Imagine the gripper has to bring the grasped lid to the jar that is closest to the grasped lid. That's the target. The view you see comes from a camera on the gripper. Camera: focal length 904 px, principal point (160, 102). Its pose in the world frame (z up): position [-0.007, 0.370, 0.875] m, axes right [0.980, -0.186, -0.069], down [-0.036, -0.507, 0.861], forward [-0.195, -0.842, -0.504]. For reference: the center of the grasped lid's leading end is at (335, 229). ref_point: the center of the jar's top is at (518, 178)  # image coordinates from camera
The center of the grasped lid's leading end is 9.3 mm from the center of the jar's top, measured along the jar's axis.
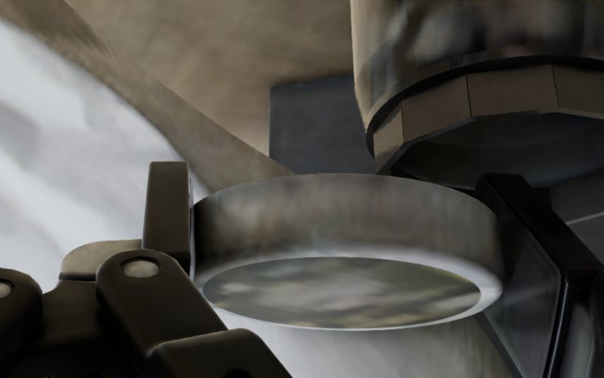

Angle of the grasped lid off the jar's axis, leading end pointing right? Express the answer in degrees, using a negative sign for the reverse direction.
+0.6

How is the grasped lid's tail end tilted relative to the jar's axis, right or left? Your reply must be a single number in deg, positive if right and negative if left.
-0.6
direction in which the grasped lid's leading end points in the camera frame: [0.06, -0.89, 0.45]

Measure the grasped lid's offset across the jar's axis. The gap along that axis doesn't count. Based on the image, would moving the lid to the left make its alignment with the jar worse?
Yes

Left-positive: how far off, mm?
32 mm
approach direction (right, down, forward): [0.07, -0.86, 0.50]
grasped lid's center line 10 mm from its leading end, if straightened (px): (336, 284)
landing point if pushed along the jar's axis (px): (333, 181)

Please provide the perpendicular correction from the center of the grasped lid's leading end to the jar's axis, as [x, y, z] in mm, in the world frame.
[31.7, 0.0, 0.0]

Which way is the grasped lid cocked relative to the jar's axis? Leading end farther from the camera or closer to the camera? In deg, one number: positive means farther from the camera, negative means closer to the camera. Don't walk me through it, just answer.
-3.7

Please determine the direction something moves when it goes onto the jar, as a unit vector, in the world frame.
[0.00, 0.00, -1.00]

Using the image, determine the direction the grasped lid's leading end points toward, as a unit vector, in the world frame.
[0.00, 0.07, -1.00]

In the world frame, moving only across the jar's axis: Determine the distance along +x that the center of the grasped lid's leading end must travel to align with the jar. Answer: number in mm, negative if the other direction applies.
+32
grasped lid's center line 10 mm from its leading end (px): (336, 285)
